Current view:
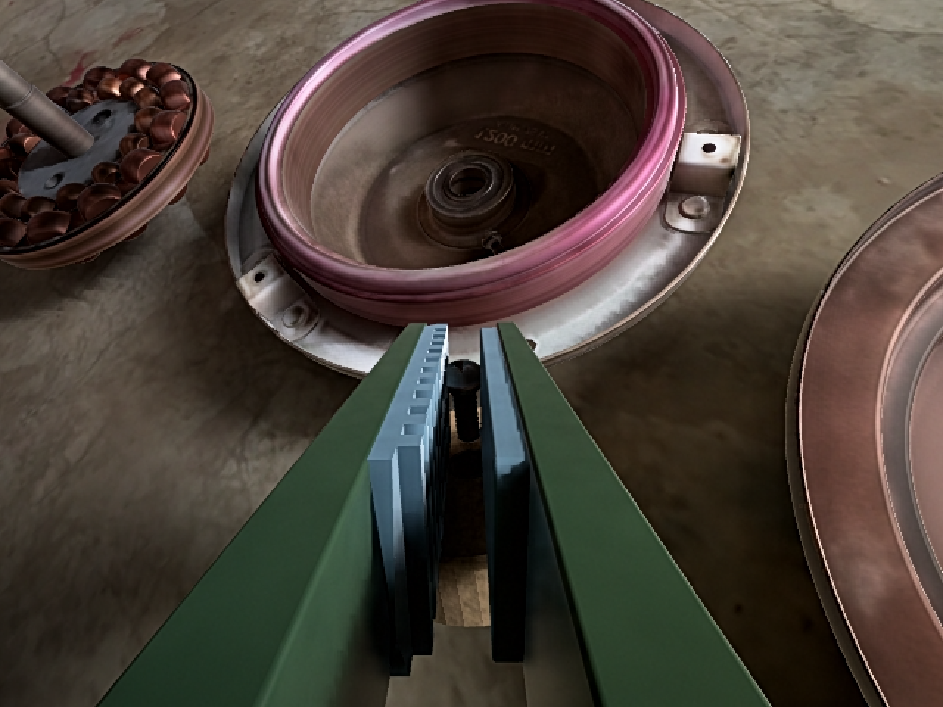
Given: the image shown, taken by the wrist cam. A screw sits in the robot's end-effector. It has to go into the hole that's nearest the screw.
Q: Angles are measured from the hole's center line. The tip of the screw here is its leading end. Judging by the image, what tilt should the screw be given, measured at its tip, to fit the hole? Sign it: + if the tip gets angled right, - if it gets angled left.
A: 2°
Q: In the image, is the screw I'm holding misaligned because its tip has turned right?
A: No
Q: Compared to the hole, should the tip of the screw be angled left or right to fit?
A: Right.
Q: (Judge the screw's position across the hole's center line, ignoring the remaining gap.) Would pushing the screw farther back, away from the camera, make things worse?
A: Yes
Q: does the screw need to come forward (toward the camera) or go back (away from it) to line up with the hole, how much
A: forward, 4.7 mm
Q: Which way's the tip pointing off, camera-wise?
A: Away from the camera.
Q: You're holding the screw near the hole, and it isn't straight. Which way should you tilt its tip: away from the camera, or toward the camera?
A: toward
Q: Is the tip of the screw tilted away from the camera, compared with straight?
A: Yes
